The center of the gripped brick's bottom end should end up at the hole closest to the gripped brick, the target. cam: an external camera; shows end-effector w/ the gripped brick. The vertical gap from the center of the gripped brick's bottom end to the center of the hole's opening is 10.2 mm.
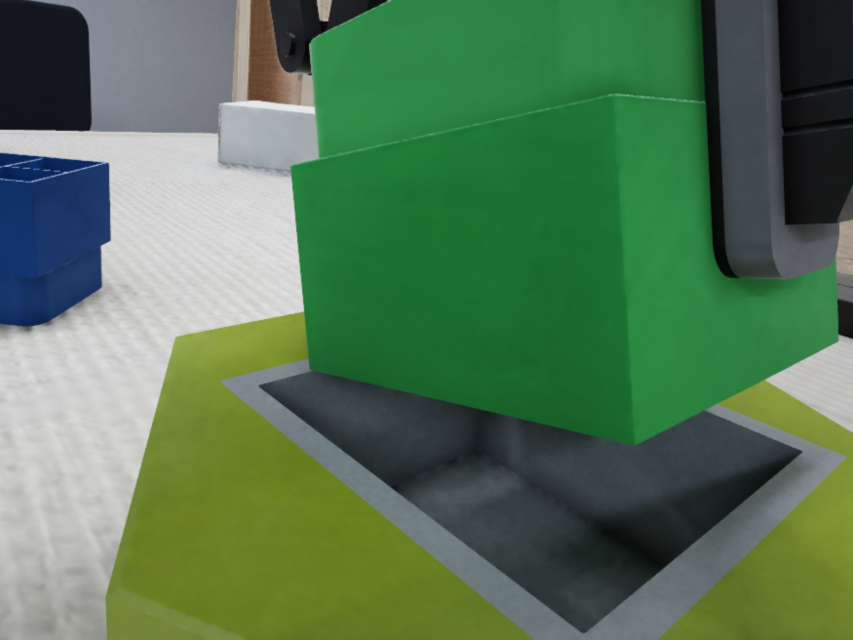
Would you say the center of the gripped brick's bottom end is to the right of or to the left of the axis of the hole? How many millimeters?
Right, 4.5 mm
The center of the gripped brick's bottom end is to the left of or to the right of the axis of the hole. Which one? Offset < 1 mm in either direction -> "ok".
Right
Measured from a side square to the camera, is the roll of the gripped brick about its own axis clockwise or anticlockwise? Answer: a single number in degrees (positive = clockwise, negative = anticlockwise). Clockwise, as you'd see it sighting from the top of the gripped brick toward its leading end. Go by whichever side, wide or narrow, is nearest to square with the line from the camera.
+36
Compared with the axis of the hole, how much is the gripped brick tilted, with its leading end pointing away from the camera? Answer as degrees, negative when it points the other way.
-9
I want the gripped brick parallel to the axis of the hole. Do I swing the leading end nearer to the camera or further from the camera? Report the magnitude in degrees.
Further, 9 degrees
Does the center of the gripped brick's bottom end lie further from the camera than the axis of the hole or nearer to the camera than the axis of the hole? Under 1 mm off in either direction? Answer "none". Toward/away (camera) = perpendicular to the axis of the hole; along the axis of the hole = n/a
Further
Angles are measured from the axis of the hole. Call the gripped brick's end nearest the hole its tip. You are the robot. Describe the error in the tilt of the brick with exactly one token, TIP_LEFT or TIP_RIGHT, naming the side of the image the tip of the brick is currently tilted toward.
TIP_RIGHT
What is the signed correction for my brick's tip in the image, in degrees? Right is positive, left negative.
-13°
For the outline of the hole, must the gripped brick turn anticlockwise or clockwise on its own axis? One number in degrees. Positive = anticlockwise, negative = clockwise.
+1
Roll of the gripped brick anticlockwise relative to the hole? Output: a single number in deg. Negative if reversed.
-1
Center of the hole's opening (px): (521,417)
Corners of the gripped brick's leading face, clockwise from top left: (308,369), (526,316), (840,341), (635,446)
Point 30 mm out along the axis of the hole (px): (549,247)
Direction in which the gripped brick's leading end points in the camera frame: [0.08, 0.99, 0.07]
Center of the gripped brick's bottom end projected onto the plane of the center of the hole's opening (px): (550,409)
